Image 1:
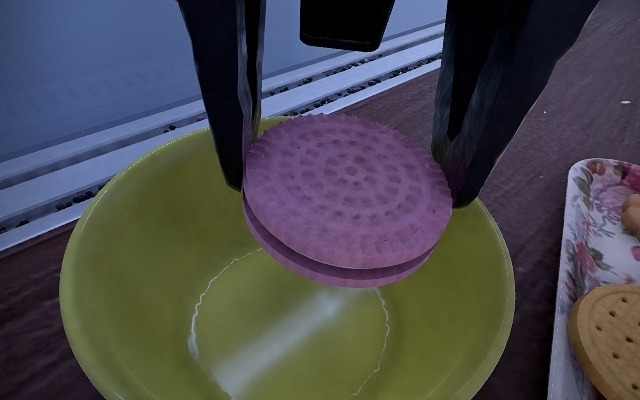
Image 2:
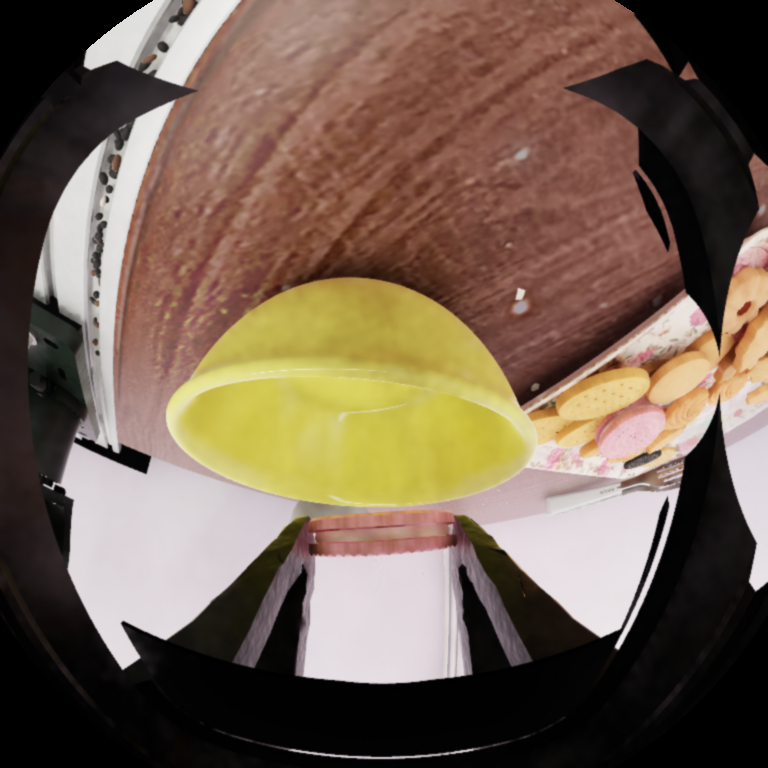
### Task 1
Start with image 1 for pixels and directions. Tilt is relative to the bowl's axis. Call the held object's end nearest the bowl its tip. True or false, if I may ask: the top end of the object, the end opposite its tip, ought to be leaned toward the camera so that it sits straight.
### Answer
False

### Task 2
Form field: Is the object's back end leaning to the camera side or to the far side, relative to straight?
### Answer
The back end leans 3° to the camera side.

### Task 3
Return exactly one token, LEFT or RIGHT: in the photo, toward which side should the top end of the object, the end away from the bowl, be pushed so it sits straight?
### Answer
LEFT

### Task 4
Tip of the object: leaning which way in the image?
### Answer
Left

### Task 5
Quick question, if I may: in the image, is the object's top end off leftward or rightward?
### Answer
It is off 5° rightward.

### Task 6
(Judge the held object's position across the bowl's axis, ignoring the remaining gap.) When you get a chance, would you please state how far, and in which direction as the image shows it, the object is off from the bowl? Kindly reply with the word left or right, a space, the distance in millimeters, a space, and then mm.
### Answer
right 10.9 mm

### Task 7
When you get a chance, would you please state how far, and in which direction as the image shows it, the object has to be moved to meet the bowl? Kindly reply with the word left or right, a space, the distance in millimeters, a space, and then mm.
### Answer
left 10.9 mm

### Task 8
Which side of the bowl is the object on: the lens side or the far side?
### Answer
the lens side

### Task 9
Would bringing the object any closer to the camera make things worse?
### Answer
Yes
